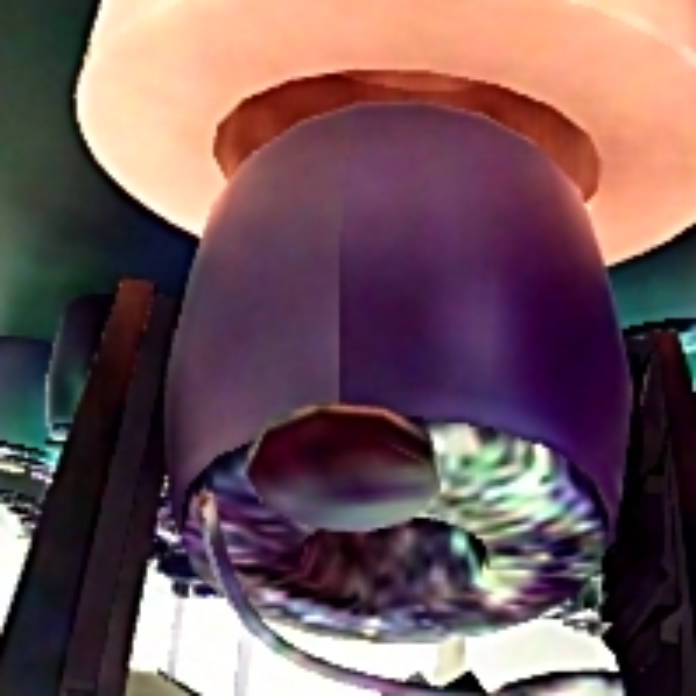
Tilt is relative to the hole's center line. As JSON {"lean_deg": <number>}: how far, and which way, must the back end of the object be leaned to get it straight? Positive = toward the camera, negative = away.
{"lean_deg": -24}

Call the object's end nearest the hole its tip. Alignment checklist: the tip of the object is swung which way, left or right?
left

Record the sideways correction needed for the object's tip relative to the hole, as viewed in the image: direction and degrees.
Right, 2°
